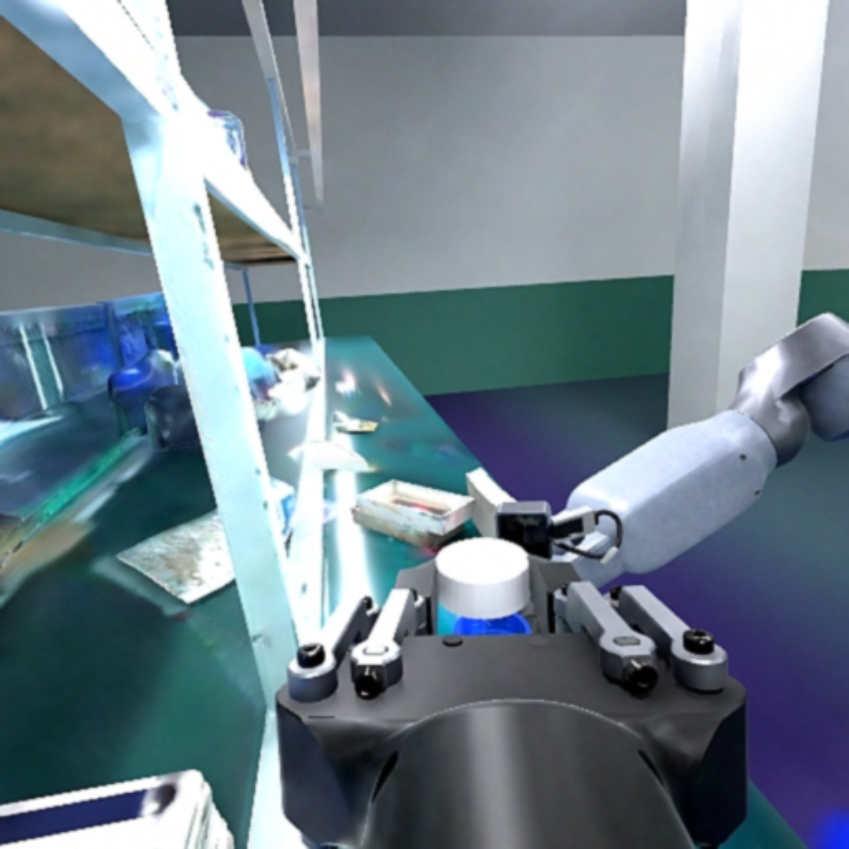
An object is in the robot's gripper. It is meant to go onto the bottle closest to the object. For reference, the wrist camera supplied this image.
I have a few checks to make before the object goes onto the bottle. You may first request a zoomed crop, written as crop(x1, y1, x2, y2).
crop(410, 510, 600, 700)
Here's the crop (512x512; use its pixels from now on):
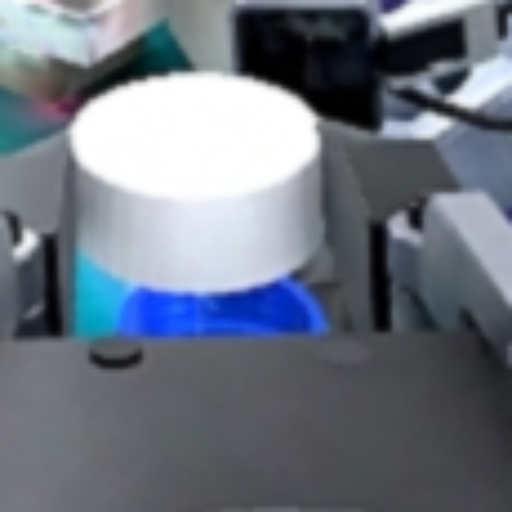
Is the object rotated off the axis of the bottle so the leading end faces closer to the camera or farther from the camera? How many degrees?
closer, 1°
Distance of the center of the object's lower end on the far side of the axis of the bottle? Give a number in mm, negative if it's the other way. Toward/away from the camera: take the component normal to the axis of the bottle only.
2.2
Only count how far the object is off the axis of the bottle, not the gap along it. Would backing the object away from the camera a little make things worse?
Yes
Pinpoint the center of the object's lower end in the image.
(198, 223)
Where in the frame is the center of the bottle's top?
(221, 319)
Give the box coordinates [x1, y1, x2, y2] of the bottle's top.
[118, 261, 325, 386]
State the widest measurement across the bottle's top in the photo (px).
207 px
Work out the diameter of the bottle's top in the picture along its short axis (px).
124 px
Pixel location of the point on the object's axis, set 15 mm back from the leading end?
(193, 128)
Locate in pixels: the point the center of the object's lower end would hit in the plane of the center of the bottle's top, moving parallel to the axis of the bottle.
(201, 311)
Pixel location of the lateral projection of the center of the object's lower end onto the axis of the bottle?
(218, 231)
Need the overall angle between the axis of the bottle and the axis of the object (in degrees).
1°
